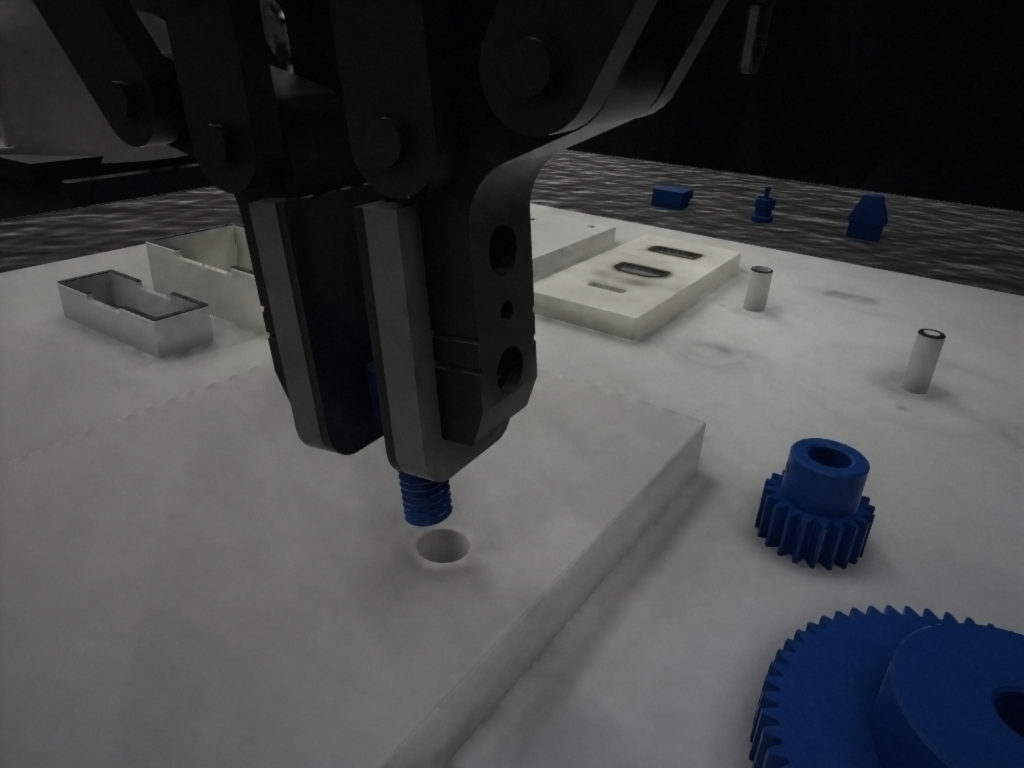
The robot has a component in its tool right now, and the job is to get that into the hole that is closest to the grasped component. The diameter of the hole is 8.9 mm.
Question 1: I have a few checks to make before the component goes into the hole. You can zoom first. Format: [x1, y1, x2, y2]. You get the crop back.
[330, 450, 500, 620]
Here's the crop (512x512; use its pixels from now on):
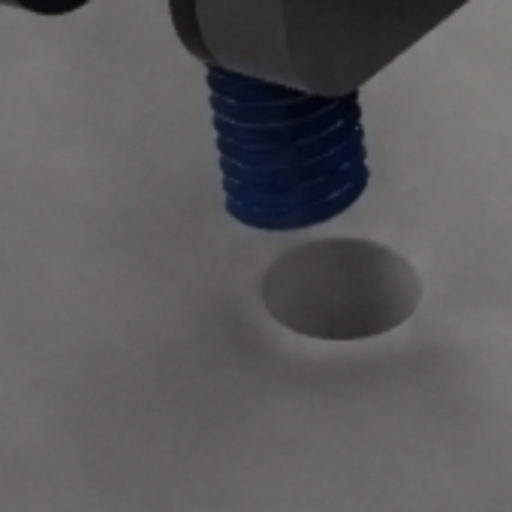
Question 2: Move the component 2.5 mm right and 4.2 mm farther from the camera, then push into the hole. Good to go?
No. Swing the component's rear end 7° right and 5° closer to the camera, pivoting on its lower end. Then make that move, and slide it straight in.
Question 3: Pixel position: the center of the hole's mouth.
[342, 284]
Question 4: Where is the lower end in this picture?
[298, 194]
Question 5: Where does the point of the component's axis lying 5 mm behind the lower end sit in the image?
[286, 113]
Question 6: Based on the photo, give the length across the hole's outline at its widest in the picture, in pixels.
157
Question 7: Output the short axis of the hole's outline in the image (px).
99
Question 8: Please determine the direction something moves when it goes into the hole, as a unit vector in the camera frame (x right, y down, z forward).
[-0.05, 0.90, 0.43]
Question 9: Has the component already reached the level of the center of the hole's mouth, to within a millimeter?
no
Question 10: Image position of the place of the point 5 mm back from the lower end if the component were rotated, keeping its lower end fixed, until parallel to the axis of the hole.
[298, 116]
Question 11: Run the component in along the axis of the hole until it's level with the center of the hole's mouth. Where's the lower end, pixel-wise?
[298, 332]
